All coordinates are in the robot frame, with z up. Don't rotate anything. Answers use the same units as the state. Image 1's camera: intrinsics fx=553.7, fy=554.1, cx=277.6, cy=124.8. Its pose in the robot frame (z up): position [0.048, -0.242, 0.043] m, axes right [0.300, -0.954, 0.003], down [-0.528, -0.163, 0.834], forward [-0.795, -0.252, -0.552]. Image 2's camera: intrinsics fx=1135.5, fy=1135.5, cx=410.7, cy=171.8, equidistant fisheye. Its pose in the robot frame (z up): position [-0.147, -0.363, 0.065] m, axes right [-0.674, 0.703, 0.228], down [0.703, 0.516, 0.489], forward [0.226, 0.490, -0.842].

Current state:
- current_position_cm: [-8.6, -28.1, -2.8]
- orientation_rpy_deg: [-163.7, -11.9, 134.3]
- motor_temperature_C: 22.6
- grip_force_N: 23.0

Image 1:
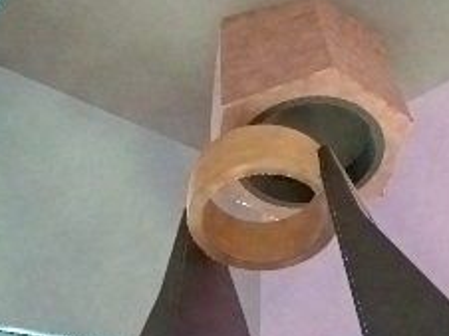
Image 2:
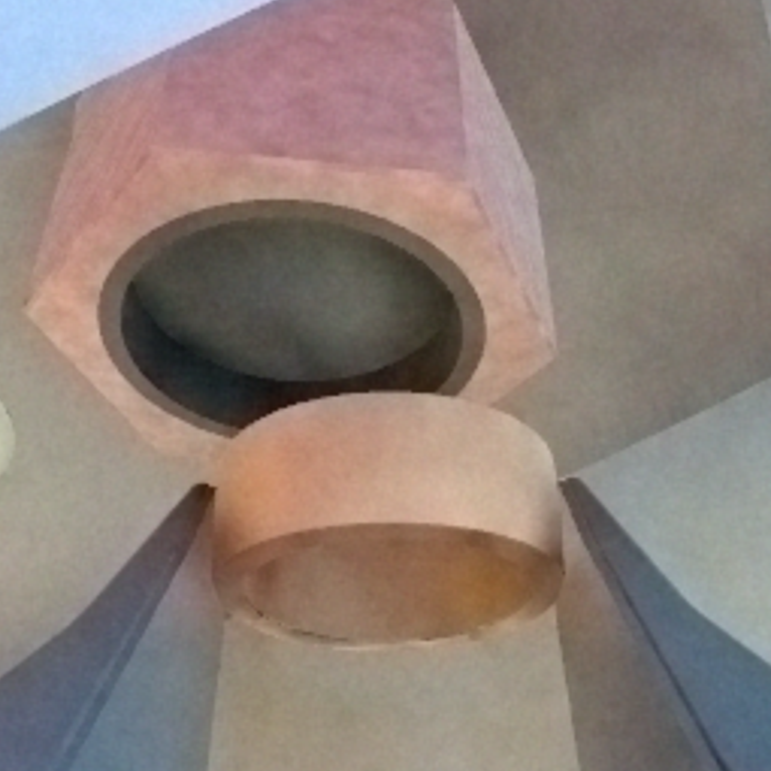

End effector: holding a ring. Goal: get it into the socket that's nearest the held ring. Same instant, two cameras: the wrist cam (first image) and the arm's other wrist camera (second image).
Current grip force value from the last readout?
23.0 N
